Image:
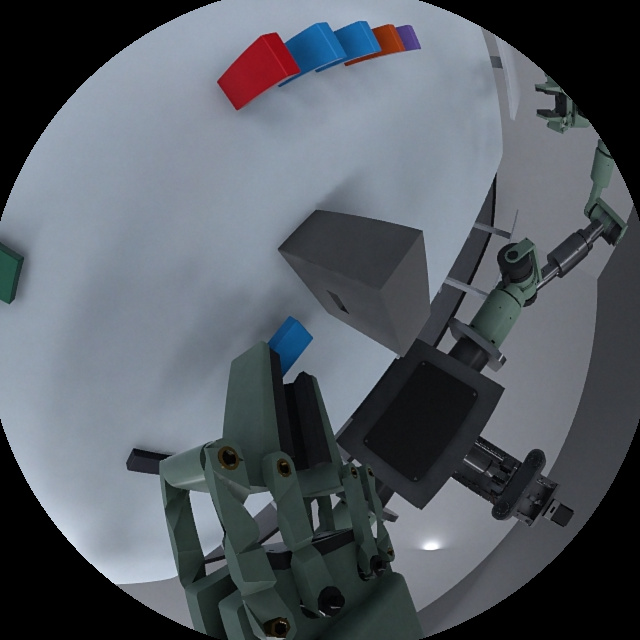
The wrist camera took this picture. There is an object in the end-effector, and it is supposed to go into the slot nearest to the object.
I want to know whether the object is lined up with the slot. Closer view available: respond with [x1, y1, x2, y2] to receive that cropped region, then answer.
[230, 230, 390, 390]
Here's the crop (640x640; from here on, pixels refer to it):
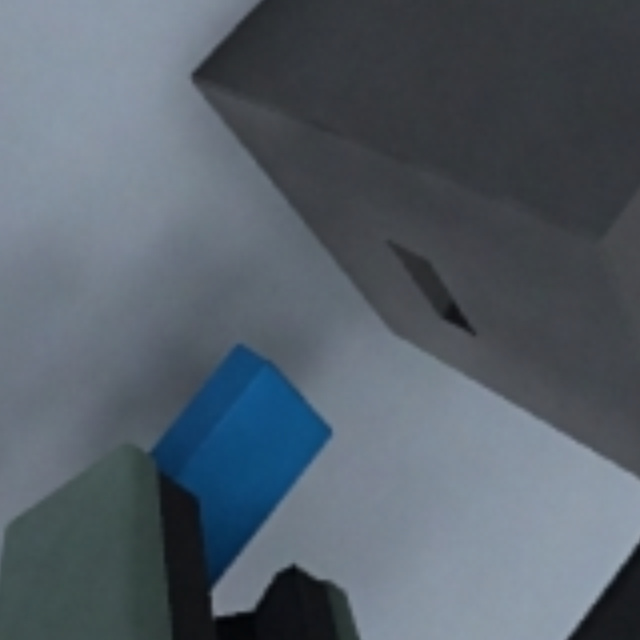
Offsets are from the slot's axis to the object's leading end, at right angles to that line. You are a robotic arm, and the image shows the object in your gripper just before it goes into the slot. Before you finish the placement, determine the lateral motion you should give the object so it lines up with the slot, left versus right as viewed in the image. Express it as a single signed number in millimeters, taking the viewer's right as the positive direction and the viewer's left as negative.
+7.4 mm
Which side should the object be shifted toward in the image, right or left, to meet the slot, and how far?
Right, 7.4 mm
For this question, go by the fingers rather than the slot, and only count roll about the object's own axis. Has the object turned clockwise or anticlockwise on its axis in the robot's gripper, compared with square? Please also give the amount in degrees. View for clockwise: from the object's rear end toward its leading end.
12.1 degrees clockwise
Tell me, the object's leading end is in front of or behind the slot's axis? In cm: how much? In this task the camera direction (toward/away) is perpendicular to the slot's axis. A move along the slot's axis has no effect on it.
Hard to tell from this view: probably between 1.40 cm in front and 0.30 cm in front. I'd look again from closer, or from another side.
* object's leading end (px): (289, 388)
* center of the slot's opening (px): (433, 290)
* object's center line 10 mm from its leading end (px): (244, 445)
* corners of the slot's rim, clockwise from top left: (384, 237), (427, 259), (478, 338), (438, 316)
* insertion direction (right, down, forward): [0.62, -0.77, 0.14]
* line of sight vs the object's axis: 82.1 degrees
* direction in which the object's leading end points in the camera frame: [0.60, -0.77, 0.21]
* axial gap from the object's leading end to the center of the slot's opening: 2.53 cm
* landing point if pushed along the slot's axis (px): (401, 248)
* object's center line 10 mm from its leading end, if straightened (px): (243, 445)
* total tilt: 4.0 degrees
